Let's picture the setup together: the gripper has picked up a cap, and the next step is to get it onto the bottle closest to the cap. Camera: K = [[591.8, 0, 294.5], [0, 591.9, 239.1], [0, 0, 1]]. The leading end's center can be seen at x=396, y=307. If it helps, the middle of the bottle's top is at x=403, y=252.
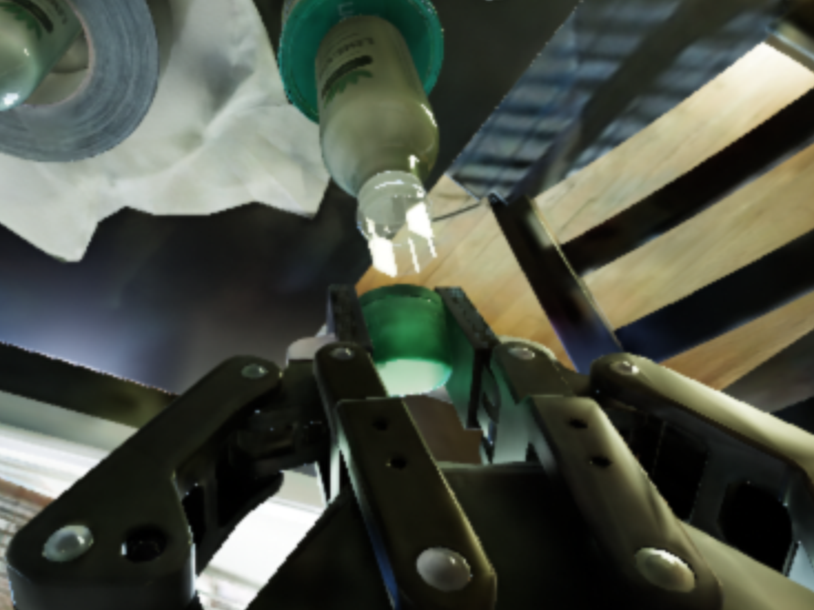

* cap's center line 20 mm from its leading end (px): x=404, y=375
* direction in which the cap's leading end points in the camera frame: [0.00, -0.80, 0.60]
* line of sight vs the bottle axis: 40.8 degrees
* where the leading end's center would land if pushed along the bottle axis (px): x=385, y=249

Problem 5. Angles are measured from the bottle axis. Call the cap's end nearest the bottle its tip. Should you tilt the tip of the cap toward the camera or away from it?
away

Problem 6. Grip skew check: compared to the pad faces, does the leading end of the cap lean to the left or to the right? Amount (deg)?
right, 0.7 degrees

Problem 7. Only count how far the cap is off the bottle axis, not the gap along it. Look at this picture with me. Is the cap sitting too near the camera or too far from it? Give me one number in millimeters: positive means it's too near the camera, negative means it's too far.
+2.4 mm

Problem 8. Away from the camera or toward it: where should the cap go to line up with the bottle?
Away from it

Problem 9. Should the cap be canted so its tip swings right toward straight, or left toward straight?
Left

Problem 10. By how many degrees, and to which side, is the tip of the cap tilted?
3.3° to the right
